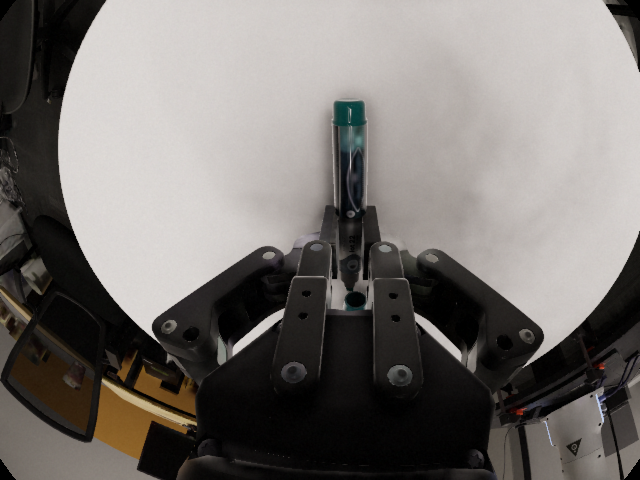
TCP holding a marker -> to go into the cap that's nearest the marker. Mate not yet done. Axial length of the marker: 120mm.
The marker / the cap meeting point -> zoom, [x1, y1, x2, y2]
[300, 240, 400, 340]
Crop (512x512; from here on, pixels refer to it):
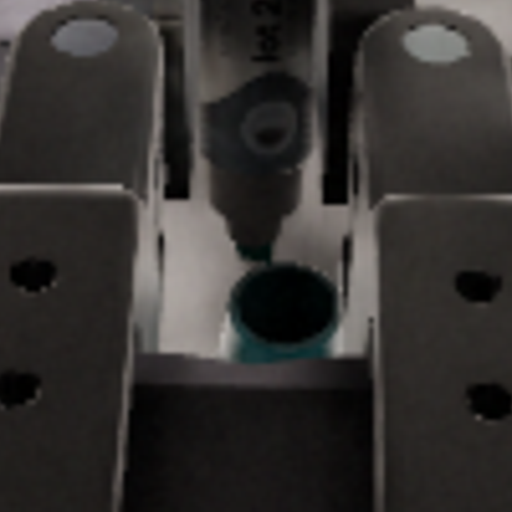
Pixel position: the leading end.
(259, 256)
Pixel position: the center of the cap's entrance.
(285, 304)
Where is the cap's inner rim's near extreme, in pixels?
(283, 343)
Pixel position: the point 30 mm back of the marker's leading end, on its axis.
(263, 89)
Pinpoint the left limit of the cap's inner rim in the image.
(236, 302)
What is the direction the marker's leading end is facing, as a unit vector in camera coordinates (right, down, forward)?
[0.06, 0.77, 0.63]
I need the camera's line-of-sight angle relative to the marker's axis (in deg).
39.9°
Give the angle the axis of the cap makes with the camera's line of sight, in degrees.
38.9°
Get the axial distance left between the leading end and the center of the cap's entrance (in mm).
12.4 mm
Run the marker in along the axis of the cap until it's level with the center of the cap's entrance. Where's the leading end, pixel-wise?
(256, 314)
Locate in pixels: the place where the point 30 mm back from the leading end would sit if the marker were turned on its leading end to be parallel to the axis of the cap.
(266, 87)
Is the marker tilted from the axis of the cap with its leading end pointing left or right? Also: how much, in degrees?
right, 0.6°
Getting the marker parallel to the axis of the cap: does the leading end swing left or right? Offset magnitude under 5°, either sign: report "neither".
neither
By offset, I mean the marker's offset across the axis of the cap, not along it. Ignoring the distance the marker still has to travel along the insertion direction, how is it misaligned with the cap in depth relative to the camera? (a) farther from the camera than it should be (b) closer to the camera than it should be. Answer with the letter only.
b
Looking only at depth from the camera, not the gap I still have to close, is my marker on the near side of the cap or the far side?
It's on the near side.
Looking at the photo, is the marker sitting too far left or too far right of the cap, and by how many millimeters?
Too far left, 4.0 mm
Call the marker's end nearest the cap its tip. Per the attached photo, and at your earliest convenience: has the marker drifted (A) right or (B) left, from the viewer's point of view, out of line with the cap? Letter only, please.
B
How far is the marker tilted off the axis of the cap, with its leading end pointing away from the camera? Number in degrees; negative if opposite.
1.0
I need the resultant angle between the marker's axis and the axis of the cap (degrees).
1.1°
